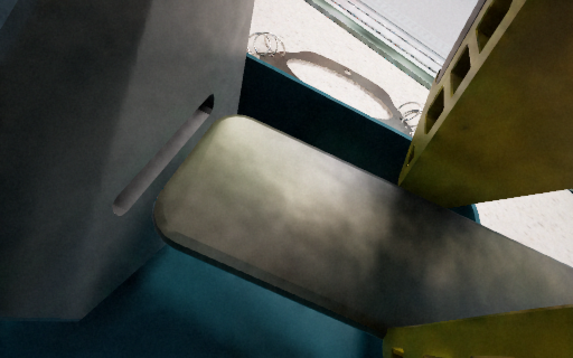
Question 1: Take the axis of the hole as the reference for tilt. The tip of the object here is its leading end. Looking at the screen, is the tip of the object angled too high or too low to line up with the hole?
Too low
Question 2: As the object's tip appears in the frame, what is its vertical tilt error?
Tip tilted down
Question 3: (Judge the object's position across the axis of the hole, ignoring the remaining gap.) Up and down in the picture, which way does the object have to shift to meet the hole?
Up
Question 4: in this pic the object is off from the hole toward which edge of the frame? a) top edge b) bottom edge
b
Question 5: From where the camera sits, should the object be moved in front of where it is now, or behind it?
behind
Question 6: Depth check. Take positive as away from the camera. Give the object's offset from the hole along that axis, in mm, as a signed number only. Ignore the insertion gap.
-4
